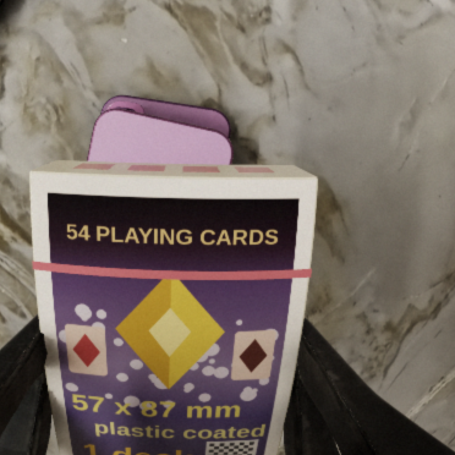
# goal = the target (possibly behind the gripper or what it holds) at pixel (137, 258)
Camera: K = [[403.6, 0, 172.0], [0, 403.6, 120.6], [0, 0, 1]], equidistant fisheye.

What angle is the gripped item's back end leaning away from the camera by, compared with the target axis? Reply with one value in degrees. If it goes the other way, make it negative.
1
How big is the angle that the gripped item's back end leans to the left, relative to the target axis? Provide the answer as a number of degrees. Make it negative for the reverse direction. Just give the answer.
-1
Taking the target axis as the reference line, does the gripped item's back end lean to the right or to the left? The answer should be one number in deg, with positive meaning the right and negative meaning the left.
1
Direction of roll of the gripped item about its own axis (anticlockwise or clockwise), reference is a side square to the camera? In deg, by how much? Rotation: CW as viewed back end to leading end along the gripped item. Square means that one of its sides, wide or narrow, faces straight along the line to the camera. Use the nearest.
2° anticlockwise
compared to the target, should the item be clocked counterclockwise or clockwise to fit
clockwise
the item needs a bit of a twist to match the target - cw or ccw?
cw
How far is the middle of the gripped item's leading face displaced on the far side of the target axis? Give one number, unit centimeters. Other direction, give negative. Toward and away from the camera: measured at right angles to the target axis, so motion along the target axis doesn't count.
-2.1
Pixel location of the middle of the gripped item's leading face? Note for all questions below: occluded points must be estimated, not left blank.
[171, 326]
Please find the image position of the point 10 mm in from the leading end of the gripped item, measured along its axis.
[170, 345]
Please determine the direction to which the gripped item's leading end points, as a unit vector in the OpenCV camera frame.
[0.03, -0.02, 1.00]
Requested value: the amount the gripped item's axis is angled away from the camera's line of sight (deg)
30
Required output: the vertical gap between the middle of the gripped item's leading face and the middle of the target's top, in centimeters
9.9
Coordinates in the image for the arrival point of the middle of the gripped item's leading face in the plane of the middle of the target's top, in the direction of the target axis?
[179, 229]
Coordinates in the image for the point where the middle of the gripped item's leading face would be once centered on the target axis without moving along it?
[96, 368]
